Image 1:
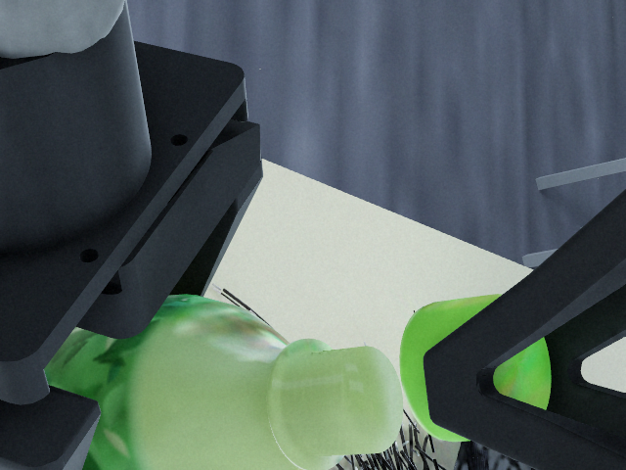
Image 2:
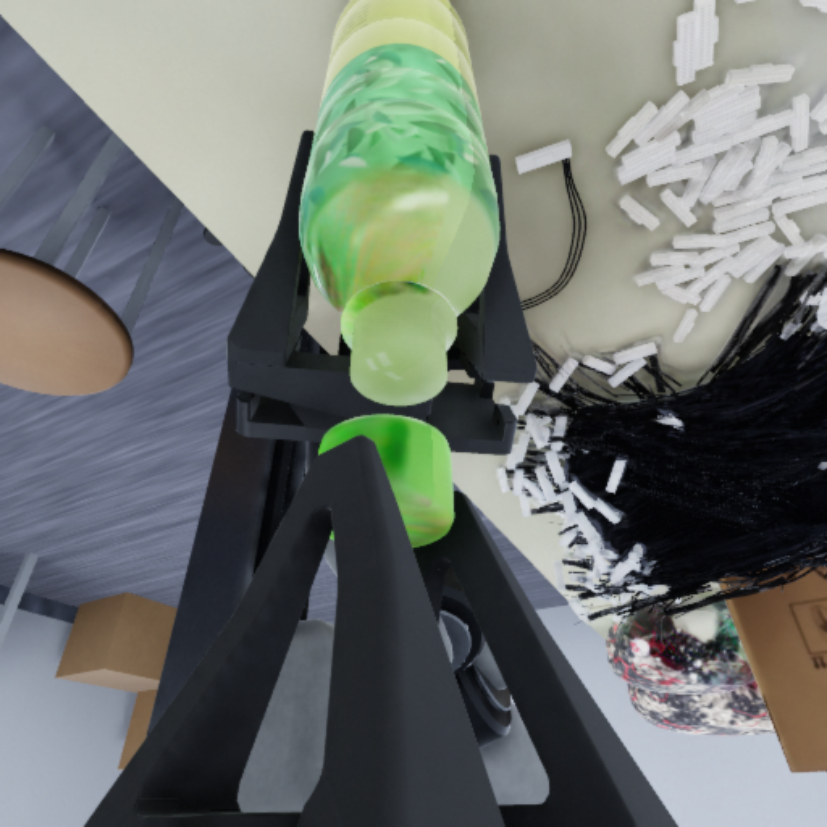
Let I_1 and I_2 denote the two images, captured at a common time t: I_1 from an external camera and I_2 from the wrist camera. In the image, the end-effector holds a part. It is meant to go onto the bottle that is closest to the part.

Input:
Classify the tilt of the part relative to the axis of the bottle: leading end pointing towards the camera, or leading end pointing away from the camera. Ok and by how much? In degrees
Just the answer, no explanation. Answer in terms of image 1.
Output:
1° away
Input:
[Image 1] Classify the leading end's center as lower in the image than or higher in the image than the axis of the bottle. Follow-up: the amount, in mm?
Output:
4.2 mm higher
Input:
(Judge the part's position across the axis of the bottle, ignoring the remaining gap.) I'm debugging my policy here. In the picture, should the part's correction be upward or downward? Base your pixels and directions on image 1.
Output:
Downward
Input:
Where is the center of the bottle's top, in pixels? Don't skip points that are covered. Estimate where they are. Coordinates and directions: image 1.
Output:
(372, 399)
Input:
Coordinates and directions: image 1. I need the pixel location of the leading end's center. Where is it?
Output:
(441, 372)
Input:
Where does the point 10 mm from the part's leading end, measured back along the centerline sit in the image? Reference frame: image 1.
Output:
(479, 366)
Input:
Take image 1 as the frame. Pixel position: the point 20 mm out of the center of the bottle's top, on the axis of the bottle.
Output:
(445, 391)
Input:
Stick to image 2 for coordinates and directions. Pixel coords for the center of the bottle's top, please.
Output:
(398, 376)
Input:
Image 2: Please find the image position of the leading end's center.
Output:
(385, 450)
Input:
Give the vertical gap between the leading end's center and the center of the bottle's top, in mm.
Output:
19.7
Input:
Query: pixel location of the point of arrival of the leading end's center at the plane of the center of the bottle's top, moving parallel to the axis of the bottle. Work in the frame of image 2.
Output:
(386, 384)
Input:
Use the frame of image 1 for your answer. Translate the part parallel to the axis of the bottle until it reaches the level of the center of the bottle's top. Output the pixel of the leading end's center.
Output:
(369, 380)
